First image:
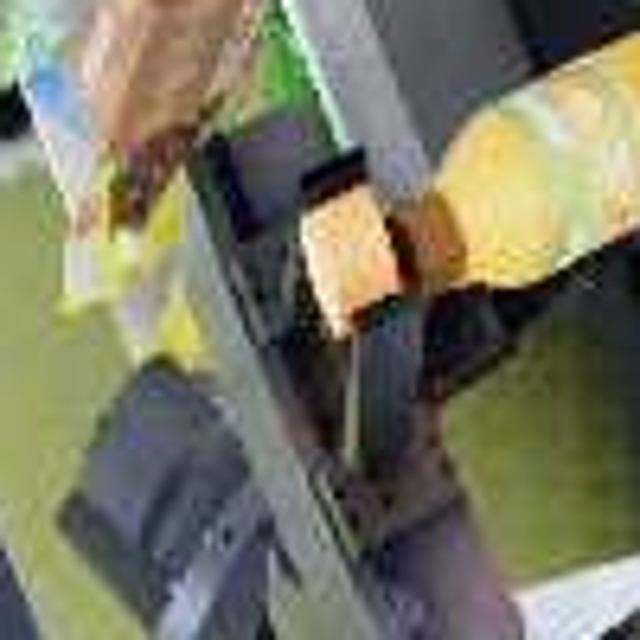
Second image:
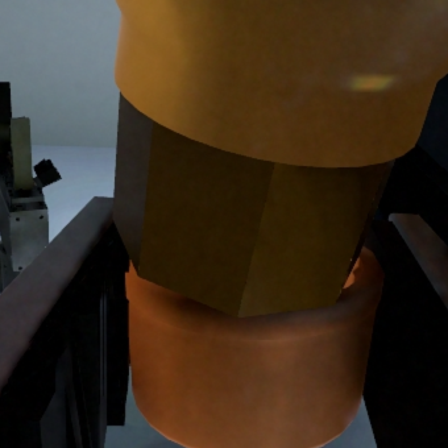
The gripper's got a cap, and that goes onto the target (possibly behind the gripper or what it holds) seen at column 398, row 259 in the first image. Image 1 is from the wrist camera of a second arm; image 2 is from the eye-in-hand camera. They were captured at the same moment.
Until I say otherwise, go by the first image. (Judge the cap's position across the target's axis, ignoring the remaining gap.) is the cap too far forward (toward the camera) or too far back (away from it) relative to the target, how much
too far forward, 5.9 mm
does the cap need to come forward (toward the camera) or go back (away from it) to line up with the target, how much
back, 5.9 mm
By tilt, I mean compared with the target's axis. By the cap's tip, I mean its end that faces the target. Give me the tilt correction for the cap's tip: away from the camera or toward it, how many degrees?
Away from the camera, 17°
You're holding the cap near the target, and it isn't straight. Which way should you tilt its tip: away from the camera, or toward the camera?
away
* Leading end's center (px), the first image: (380, 247)
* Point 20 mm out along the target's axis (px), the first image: (342, 293)
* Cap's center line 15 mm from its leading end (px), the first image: (332, 271)
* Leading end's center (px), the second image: (251, 257)
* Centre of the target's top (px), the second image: (238, 237)
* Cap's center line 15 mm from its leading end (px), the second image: (246, 366)
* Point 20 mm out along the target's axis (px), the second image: (208, 370)
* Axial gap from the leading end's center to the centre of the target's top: 7.0 mm
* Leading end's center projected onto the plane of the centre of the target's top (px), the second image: (264, 207)
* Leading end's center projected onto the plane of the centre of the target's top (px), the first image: (400, 235)
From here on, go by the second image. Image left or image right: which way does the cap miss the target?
Image right
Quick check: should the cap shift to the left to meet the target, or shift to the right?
It should shift to the left.
